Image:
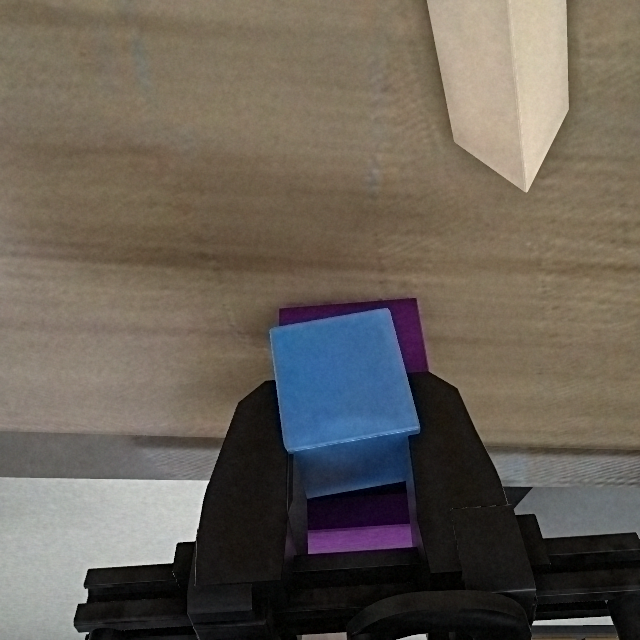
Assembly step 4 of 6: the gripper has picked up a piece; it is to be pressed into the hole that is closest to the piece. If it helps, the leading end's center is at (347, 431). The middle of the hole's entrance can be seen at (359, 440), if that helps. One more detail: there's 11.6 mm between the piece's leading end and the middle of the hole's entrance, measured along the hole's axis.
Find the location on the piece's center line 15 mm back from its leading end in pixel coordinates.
(343, 403)

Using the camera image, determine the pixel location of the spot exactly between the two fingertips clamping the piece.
(348, 411)

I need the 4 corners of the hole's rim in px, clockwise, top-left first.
(304, 393), (405, 386), (420, 492), (307, 499)

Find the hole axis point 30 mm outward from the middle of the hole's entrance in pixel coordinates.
(355, 376)

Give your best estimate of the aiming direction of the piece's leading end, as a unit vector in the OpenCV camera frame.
[0.09, 0.56, 0.82]

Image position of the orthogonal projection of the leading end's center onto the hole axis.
(357, 417)

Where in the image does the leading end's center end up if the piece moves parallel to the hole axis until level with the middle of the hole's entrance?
(349, 453)

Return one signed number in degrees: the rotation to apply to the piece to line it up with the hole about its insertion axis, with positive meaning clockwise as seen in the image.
5.9

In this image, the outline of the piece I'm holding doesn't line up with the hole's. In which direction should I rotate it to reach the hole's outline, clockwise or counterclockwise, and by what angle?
Clockwise, 5.9°.

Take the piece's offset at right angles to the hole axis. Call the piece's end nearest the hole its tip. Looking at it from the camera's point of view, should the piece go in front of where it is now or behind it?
behind

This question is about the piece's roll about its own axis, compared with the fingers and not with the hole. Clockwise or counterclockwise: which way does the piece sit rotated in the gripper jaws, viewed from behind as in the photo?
Counterclockwise

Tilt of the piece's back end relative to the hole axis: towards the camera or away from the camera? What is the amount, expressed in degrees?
4.1° towards
